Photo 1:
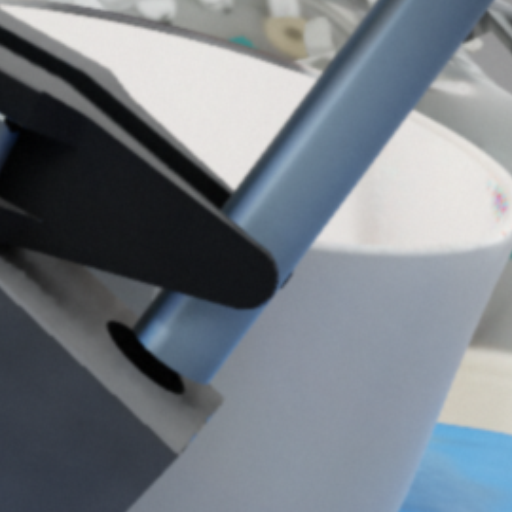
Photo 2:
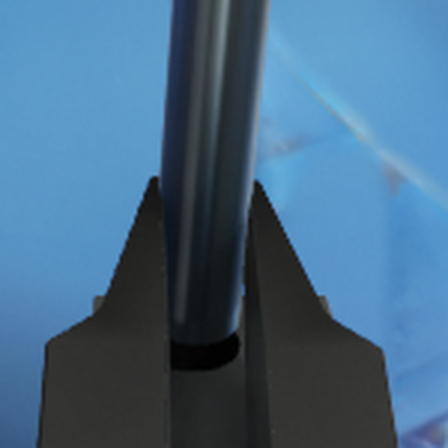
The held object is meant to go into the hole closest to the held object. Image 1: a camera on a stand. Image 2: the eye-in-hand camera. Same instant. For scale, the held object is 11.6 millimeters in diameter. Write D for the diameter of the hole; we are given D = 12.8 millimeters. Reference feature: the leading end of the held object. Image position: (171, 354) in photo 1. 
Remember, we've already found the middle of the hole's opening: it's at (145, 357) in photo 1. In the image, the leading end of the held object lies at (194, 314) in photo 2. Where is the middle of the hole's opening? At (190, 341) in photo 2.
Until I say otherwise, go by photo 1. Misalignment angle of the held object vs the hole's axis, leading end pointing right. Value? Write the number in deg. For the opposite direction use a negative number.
6
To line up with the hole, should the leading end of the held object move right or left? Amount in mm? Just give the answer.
Left, 2.1 mm
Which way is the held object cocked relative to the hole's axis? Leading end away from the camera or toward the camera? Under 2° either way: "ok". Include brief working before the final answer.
If it were straight, the held object would be seen about 75° from end-on
It's seen about 76° from end-on
Its rear end leans 76 - 75 = 1° away from the camera, so its leading end points toward the camera
Answer: ok
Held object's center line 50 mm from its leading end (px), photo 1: (412, 30)
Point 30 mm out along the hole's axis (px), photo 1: (308, 183)
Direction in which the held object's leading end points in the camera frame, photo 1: [-0.57, 0.78, 0.25]
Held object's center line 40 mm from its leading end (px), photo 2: (218, 41)
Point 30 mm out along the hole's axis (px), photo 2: (207, 129)
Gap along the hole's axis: 2.7 mm
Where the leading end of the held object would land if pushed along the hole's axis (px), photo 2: (193, 332)
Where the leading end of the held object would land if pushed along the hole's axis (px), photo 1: (157, 369)
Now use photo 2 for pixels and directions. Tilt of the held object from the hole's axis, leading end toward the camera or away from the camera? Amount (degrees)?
Away, 6°
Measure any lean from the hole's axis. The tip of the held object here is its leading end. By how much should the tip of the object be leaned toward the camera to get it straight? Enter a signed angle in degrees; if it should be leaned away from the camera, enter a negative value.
6°
